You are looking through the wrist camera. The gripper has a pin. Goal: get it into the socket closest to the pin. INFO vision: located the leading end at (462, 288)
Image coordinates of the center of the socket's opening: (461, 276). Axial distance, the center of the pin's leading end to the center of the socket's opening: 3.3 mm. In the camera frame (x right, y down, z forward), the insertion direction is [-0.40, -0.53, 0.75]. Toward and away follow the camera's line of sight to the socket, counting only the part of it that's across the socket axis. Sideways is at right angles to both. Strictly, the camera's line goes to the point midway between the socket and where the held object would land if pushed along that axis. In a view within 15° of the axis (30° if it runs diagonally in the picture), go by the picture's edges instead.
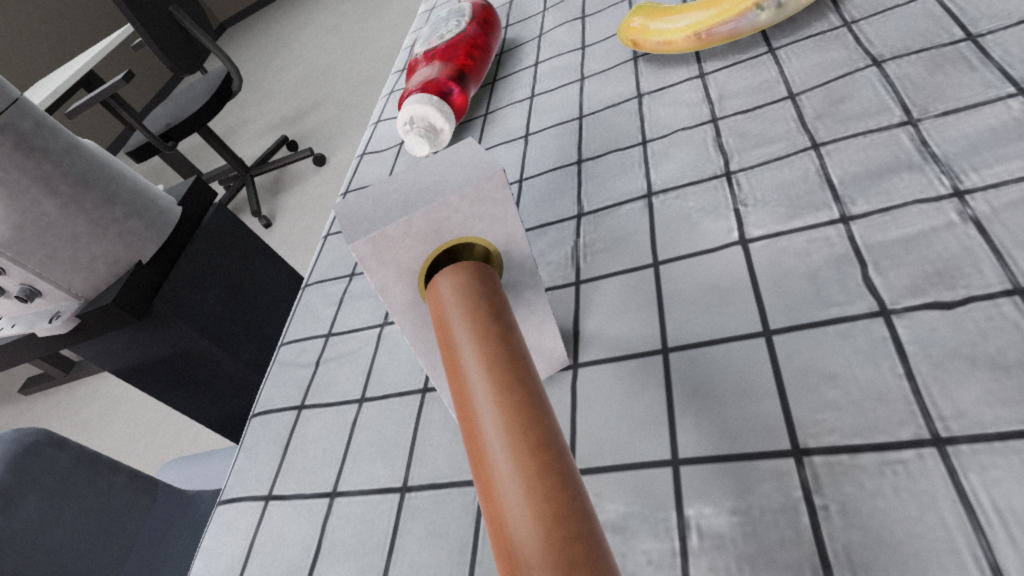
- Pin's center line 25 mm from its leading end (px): (480, 342)
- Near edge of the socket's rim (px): (444, 249)
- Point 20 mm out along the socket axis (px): (483, 309)
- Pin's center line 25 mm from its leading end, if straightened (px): (489, 331)
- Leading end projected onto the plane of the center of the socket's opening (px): (459, 283)
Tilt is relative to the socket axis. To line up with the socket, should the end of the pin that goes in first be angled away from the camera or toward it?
away
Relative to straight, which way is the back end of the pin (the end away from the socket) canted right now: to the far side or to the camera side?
Far side
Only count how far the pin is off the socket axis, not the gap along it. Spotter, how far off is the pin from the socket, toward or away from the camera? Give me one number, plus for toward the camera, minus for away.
-2.0 mm
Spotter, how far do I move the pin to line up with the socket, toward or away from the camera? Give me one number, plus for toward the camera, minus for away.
+2.0 mm
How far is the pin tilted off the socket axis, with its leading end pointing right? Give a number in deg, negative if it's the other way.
10
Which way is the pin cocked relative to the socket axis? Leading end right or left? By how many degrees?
10° right
